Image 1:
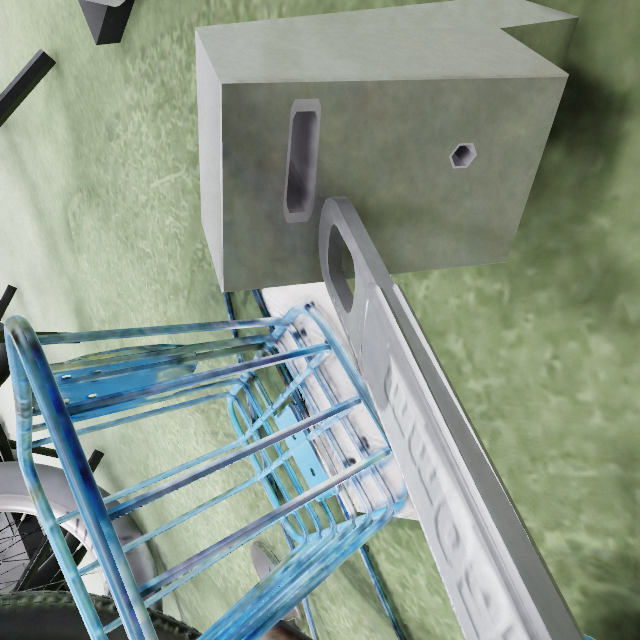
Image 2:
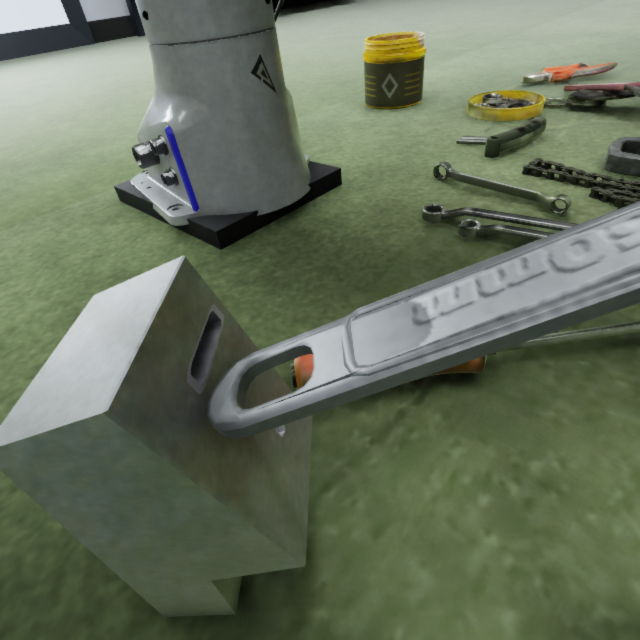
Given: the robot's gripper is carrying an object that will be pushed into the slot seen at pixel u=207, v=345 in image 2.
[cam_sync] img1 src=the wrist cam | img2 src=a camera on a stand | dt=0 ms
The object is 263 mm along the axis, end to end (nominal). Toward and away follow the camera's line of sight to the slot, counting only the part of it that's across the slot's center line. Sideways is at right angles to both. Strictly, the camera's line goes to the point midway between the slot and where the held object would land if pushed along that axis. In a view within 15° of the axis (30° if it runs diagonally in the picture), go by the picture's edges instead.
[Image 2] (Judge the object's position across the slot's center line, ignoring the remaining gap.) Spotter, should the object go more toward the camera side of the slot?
No

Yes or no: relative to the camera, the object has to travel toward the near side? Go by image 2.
No

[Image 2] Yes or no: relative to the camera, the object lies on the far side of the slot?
No

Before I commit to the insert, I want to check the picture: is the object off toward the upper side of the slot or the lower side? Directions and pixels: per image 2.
It's off toward the lower side in the picture.

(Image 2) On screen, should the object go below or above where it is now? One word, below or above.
above

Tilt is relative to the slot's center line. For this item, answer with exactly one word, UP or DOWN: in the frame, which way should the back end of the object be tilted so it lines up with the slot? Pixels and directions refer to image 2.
DOWN
